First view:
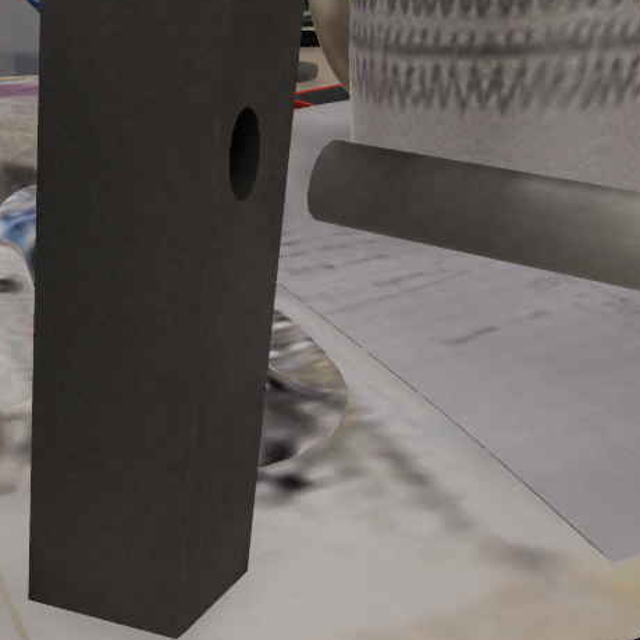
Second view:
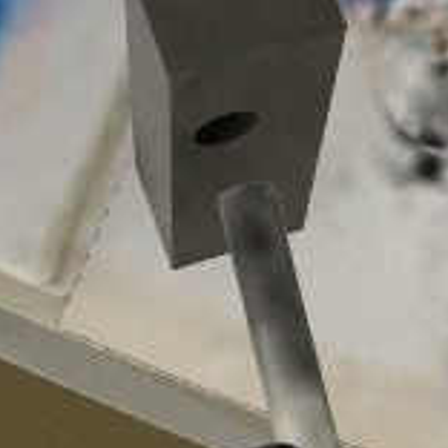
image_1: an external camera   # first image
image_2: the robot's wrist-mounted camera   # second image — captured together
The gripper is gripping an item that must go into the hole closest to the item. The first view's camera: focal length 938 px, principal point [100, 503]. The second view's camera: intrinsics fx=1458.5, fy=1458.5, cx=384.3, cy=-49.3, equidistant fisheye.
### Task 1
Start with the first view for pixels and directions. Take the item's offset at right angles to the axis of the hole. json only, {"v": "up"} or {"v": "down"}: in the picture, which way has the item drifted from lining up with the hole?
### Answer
{"v": "down"}
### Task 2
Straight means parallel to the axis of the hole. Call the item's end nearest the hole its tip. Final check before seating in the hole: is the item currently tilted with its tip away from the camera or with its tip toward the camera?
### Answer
It is tilted with its tip 6° away from the camera.
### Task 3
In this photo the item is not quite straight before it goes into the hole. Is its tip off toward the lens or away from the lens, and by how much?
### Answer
Away from the lens, 6°
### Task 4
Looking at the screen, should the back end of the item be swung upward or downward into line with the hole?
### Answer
upward
